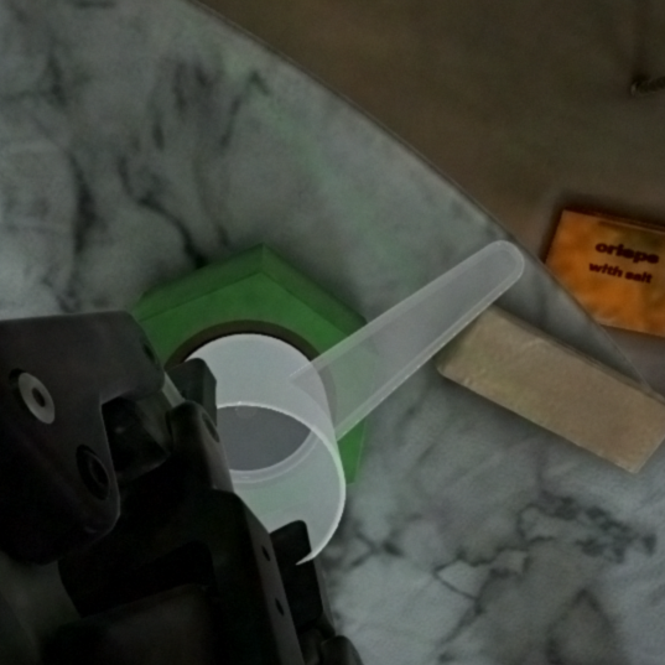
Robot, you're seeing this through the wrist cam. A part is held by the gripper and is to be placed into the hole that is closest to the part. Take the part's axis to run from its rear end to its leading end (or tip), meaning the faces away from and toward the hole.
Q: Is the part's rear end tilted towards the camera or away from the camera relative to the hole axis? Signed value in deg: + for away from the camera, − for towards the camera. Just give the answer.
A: 0
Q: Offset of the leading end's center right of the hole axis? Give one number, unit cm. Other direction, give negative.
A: +0.04
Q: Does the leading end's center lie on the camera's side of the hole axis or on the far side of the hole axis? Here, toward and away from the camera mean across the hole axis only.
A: camera's side
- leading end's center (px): (246, 407)
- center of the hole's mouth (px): (244, 408)
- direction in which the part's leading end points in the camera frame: [-0.03, -0.37, 0.93]
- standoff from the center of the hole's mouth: 0.33 cm
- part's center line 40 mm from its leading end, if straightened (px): (240, 480)
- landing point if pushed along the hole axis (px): (246, 402)
